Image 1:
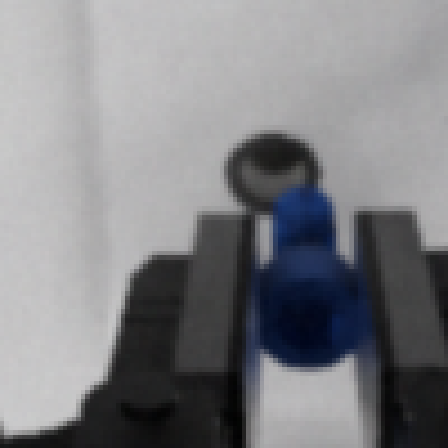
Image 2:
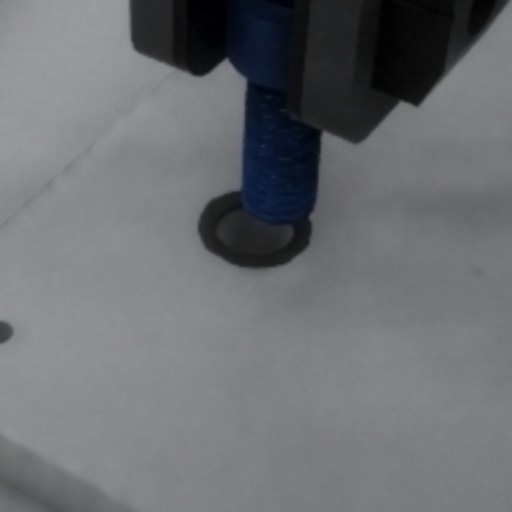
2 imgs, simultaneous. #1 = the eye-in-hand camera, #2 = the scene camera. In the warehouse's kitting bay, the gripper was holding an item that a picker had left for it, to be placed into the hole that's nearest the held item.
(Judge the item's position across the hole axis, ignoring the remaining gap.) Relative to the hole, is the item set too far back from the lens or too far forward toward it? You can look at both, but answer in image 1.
Too far back from the lens, 1.9 mm.
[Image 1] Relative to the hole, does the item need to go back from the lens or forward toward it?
Forward toward the lens, 1.9 mm.
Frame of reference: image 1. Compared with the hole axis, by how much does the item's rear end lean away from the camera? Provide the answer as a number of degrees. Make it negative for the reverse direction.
1
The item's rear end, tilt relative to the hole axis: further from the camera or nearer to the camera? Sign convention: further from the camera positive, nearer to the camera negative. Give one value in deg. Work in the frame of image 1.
1
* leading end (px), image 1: (303, 212)
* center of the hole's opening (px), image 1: (273, 175)
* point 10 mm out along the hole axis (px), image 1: (272, 208)
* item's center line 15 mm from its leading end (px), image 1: (304, 268)
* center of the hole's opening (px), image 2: (254, 227)
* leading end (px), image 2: (278, 201)
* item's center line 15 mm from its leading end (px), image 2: (284, 93)
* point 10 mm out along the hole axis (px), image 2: (257, 160)
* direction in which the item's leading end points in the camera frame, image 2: [0.01, 0.76, 0.65]
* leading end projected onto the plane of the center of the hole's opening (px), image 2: (276, 252)
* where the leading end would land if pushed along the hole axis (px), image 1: (303, 188)
